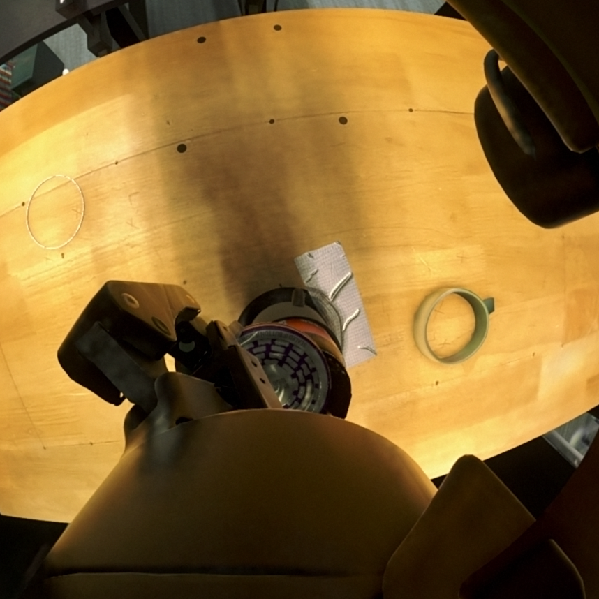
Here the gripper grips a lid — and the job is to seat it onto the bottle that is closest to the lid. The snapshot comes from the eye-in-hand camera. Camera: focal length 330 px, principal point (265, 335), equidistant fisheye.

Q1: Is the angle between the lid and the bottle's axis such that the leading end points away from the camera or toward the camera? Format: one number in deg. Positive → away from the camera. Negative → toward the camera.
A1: +6
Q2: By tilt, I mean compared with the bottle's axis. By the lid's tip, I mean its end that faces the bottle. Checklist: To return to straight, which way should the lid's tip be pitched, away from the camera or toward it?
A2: The tip should be pitched 6° toward the camera.
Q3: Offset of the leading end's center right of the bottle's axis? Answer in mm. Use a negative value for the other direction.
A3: -18.3
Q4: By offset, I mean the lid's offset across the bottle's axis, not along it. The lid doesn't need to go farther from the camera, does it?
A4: Yes, it does.
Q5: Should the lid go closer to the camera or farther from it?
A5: Farther
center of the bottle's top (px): (304, 402)
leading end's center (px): (269, 383)
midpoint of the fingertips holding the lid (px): (270, 377)
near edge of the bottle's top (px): (297, 356)
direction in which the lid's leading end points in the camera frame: [-0.02, -0.15, 0.99]
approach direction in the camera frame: [0.00, -0.27, 0.96]
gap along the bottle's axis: 13.8 mm
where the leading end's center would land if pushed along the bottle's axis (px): (268, 373)
